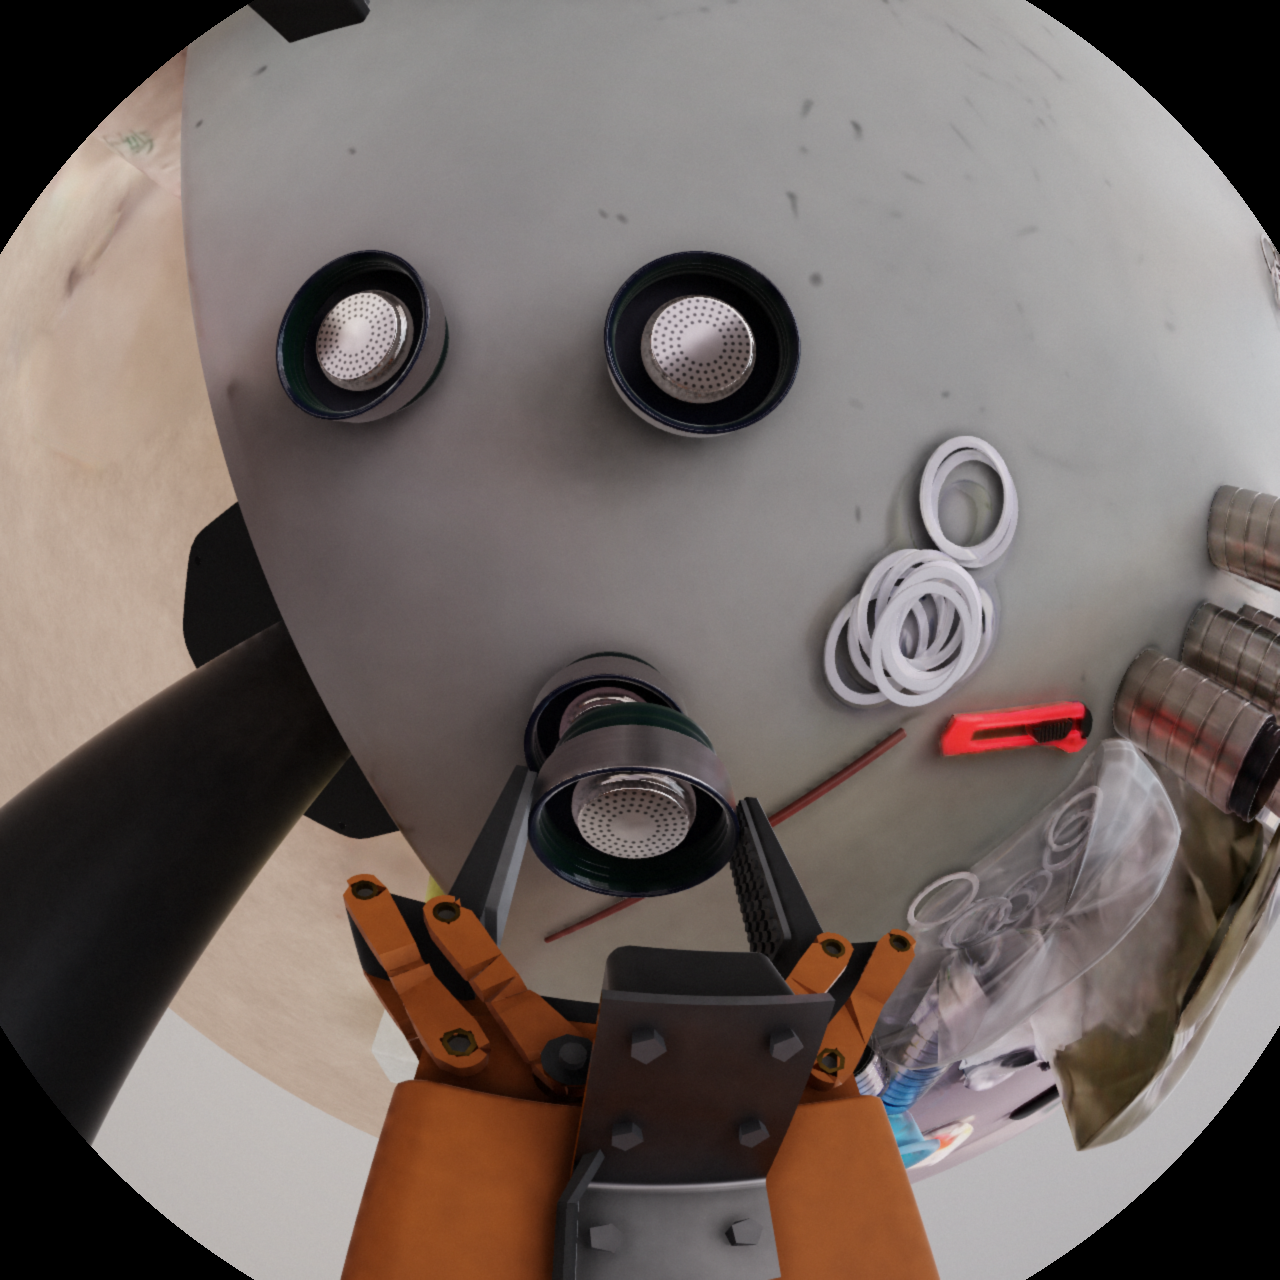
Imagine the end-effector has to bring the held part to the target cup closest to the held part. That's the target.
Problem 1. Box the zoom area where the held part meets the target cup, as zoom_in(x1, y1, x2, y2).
zoom_in(400, 460, 820, 880)
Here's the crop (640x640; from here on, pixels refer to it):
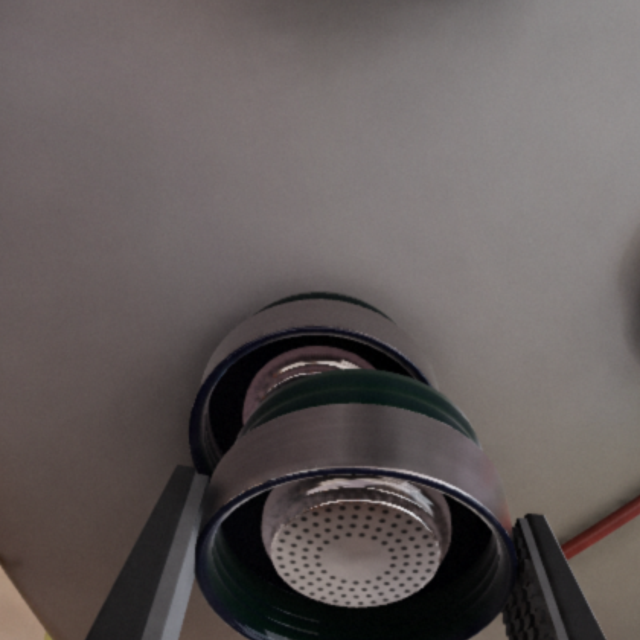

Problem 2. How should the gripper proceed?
Tilt the held part's back end 2.2° to the right and 10.6° toward the viewer, pivoting on its leading end. Move the held part 0.010 m to the left and 0.003 m away from the viewer. Then guide it straight in.
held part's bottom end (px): (358, 464)
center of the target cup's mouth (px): (317, 446)
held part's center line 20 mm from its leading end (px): (356, 525)
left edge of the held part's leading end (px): (237, 459)
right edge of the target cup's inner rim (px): (441, 446)
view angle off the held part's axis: 43.4°
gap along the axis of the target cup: 0.014 m
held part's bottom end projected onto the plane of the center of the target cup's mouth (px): (357, 436)
